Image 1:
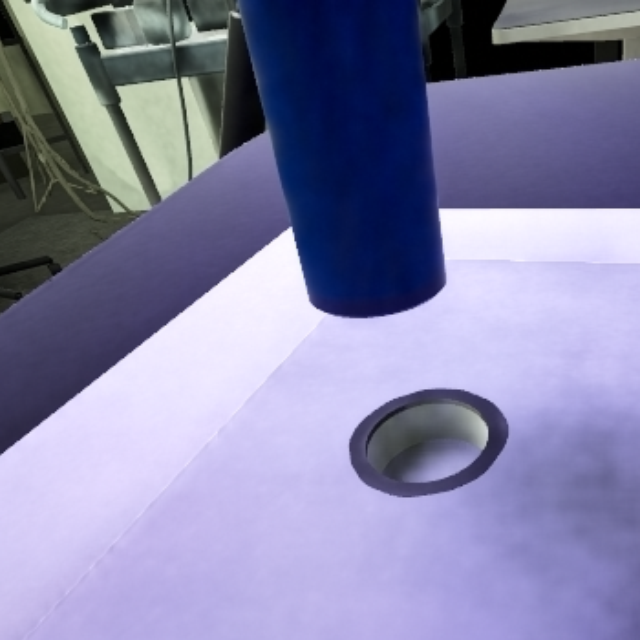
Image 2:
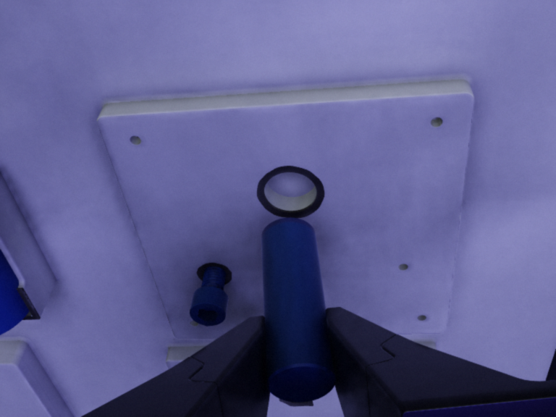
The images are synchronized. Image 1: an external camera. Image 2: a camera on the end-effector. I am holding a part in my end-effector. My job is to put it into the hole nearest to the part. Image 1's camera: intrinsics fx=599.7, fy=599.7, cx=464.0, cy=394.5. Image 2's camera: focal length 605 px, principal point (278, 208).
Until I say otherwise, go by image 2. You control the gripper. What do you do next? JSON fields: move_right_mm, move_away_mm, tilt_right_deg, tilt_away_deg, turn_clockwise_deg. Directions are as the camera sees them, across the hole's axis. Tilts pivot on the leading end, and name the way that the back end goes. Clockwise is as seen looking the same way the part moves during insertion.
{"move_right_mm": -0.2, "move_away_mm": 2.2, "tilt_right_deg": -6, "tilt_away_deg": 0, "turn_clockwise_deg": 0}
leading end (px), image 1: (378, 290)
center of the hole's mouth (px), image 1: (426, 437)
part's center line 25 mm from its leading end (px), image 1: (335, 43)
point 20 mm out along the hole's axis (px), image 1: (398, 311)
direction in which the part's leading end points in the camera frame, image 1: [0.09, 0.84, 0.54]
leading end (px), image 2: (288, 236)
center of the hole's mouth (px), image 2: (290, 193)
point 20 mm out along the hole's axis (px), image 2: (287, 236)
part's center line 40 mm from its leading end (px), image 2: (298, 350)
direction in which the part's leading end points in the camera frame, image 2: [-0.05, -0.66, 0.75]
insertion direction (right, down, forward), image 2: [0.05, -0.66, 0.75]
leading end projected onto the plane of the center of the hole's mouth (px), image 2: (291, 187)
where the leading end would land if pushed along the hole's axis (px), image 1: (413, 433)

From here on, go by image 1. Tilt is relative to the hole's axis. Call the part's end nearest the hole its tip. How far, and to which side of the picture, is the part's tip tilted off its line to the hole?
3° to the left
